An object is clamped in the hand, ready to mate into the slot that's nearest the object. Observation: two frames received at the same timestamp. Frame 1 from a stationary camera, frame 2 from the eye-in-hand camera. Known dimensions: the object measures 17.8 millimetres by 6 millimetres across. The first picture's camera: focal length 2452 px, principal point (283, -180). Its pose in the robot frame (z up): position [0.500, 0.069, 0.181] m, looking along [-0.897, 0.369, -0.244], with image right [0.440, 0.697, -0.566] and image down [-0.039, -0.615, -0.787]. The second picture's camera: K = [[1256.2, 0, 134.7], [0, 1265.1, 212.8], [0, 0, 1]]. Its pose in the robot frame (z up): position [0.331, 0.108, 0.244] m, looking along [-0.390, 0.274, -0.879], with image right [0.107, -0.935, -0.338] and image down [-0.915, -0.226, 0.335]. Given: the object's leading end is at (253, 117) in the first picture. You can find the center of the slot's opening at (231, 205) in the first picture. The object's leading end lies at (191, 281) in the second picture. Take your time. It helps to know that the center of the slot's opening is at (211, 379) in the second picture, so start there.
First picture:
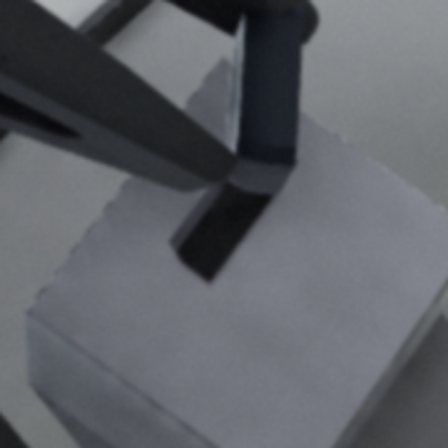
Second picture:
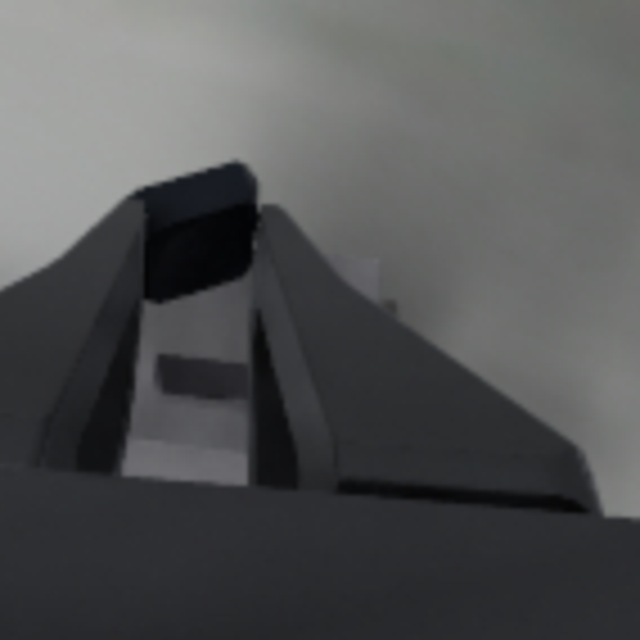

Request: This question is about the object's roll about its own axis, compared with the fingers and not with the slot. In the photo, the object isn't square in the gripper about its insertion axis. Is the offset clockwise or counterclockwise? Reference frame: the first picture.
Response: Counterclockwise
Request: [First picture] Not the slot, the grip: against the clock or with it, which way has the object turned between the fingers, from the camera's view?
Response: against
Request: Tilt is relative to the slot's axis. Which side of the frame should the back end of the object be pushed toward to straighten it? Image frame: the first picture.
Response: Left
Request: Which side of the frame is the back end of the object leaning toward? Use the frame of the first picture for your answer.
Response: Right
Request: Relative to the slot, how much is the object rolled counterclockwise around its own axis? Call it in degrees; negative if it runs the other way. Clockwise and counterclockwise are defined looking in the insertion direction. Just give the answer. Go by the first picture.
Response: 32
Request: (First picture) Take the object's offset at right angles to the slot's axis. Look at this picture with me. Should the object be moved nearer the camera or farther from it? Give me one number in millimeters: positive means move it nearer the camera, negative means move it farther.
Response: +2 mm
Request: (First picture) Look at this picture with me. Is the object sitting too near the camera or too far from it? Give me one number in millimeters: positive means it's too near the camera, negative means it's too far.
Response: -2 mm
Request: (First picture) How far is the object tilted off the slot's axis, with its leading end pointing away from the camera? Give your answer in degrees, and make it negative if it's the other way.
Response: 6
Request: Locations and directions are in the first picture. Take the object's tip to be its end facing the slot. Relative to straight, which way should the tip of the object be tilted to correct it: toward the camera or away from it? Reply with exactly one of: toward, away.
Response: toward
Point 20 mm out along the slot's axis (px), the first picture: (243, 151)
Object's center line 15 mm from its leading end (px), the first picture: (267, 84)
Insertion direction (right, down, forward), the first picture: [-0.08, 0.44, 0.89]
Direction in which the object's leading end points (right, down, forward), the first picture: [-0.11, 0.34, 0.93]
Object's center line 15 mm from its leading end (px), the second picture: (195, 209)
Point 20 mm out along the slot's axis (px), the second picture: (206, 308)
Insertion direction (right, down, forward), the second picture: [0.08, 0.61, 0.79]
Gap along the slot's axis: 27 mm
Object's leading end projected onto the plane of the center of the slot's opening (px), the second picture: (199, 380)
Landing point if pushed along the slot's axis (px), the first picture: (237, 191)
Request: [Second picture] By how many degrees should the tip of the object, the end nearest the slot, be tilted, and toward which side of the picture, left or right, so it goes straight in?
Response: 5° to the right
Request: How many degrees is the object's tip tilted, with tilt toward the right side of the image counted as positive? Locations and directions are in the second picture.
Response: -5°
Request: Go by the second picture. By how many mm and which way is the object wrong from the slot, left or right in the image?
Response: 2 mm left
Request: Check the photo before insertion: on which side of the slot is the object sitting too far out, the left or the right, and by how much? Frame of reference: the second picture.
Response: The left, 2 mm
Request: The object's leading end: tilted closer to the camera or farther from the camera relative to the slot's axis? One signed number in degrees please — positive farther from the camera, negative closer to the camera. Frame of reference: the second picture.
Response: -4
